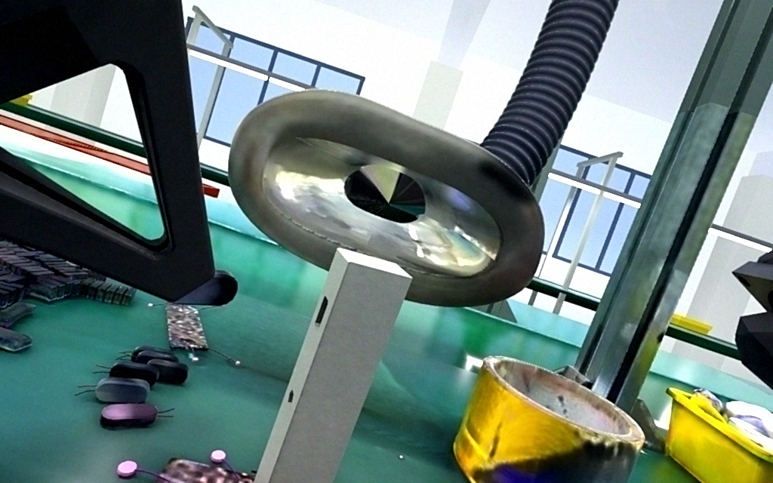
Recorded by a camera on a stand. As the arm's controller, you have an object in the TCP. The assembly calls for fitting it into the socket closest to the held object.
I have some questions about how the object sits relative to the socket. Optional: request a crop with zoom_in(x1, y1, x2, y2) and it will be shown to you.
zoom_in(160, 220, 350, 410)
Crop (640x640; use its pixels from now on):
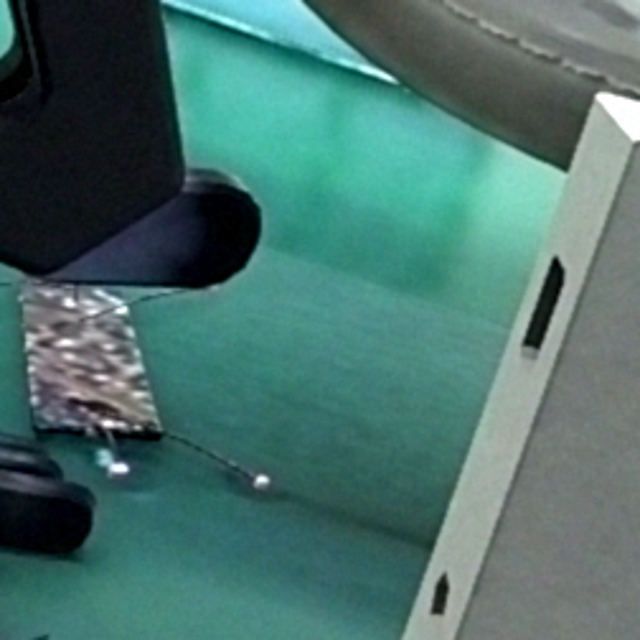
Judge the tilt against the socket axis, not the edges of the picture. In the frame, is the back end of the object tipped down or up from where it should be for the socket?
down
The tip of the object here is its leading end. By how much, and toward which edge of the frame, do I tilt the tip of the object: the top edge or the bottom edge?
8° toward the bottom edge
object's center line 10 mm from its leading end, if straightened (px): [144, 209]
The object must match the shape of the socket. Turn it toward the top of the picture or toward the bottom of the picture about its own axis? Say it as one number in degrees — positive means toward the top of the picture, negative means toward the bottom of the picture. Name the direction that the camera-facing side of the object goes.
0
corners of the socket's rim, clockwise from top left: [554, 251], [567, 274], [529, 380], [518, 353]
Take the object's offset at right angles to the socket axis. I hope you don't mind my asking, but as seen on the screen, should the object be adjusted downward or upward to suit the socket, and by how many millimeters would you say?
Downward, 2.2 mm
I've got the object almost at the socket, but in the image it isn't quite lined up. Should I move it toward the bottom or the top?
bottom
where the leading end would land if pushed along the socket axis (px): [539, 292]
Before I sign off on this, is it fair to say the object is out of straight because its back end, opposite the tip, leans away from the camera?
No
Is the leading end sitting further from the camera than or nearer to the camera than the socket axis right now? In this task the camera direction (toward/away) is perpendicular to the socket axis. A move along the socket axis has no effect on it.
further
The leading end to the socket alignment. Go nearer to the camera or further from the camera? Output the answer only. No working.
nearer
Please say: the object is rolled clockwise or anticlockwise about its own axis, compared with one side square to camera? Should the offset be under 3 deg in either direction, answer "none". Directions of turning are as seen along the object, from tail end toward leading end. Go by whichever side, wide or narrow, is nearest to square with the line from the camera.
clockwise
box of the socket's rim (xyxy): [518, 251, 567, 380]
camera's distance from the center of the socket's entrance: 14.1 cm
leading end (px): [254, 232]
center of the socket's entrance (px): [542, 315]
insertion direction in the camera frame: [0.87, 0.27, 0.41]
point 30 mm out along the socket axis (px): [244, 254]
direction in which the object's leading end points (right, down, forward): [0.75, 0.14, 0.64]
